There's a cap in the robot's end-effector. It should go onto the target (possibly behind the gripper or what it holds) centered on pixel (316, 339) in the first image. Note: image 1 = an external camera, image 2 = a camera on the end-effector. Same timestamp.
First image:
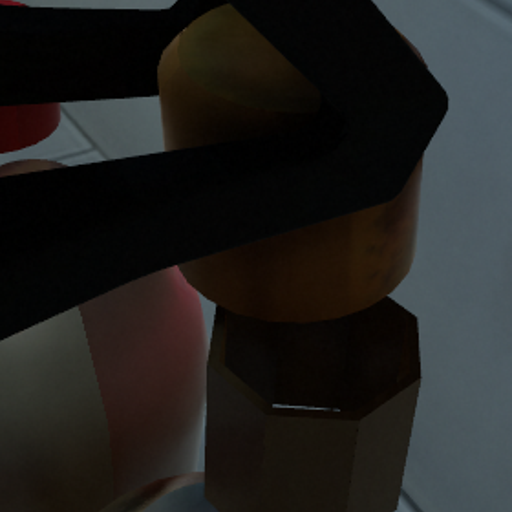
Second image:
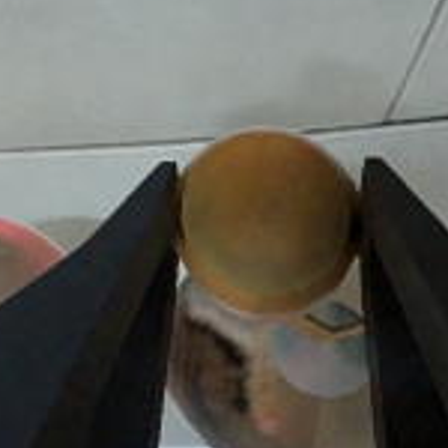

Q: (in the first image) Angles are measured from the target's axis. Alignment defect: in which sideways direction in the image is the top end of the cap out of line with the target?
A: Left

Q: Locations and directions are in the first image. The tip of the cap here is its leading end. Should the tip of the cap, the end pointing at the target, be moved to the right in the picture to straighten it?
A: No

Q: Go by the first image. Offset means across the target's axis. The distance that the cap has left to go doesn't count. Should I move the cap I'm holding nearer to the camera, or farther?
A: I should move it nearer.

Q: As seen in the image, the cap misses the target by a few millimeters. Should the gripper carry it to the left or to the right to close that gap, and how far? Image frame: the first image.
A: To the right, 4.0 mm
